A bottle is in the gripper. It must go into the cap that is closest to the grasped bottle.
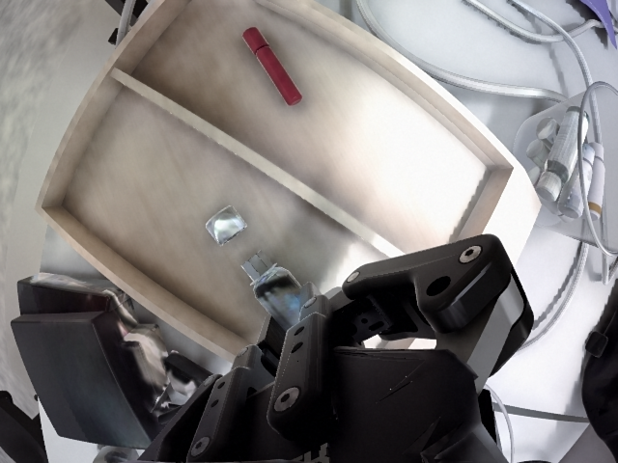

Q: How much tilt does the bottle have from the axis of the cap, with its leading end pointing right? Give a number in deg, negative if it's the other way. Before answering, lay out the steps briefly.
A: Leading end at (250, 257)
30 mm back along its center line: (288, 303)
If it were straight, that would be at (287, 303)
The difference has a component of 0.4 px right
At about 1.94 px/mm, that's 0.4 / 1.94 = 0.2 mm
Its rear end leans asin(0.2 / 30) = 0° that way
So: 0
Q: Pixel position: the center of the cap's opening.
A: (233, 235)
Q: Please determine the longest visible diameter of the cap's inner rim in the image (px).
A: 29 px
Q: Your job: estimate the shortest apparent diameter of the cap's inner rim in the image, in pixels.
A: 2 px
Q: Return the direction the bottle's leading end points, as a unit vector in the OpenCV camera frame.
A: [-0.62, -0.78, -0.06]
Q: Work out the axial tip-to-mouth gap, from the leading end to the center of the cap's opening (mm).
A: 14.2 mm
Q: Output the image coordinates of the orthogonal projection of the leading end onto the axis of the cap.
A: (250, 257)
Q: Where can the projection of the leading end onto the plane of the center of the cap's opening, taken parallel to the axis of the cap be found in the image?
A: (233, 235)
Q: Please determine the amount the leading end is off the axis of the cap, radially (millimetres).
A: 2.0 mm
